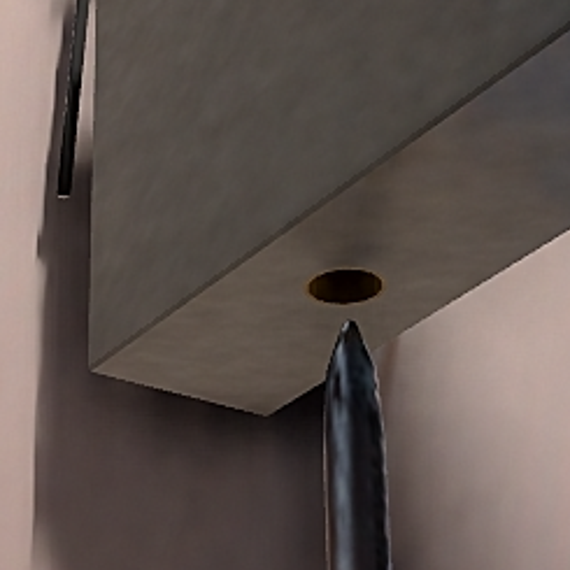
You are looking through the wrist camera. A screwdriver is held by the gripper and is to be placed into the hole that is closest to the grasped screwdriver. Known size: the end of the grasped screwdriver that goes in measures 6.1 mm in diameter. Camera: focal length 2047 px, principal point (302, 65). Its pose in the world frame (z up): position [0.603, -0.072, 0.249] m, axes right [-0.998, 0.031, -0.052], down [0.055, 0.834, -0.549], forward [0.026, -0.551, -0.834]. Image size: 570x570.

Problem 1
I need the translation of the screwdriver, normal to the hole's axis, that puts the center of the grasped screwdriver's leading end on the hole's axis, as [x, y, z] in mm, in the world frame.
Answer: [0.2, 0.0, 3.3]
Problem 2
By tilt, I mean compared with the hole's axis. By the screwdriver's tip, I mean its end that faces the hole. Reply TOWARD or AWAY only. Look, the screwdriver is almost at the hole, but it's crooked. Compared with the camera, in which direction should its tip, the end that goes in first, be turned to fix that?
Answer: TOWARD
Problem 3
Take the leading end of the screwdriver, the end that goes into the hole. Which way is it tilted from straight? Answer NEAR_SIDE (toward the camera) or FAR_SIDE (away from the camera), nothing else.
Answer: FAR_SIDE
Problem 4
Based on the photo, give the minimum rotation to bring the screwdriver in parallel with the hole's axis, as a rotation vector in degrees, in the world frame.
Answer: [-8, 0, 1]
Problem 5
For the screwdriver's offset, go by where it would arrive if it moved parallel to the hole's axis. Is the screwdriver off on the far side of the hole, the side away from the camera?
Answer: Yes
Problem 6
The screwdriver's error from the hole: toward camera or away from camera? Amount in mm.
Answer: Away from camera, 3.3 mm.
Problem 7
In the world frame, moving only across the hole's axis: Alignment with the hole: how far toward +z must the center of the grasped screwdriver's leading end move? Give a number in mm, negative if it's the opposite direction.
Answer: 3.3
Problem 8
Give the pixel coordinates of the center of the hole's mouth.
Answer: (345, 286)
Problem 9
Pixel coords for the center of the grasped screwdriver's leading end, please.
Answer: (349, 322)
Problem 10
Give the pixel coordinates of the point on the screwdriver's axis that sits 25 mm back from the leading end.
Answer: (359, 546)
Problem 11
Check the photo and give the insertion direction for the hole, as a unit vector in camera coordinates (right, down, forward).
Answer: [-0.04, -0.83, 0.55]
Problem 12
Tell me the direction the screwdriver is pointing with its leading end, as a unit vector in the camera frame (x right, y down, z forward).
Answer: [-0.02, -0.75, 0.66]
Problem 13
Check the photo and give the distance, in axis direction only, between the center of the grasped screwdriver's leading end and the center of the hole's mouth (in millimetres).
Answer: 2.3 mm
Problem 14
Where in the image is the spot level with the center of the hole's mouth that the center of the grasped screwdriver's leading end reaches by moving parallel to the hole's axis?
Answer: (348, 301)
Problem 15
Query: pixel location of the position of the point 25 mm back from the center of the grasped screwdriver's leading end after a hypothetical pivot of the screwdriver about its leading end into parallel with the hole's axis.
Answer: (362, 561)
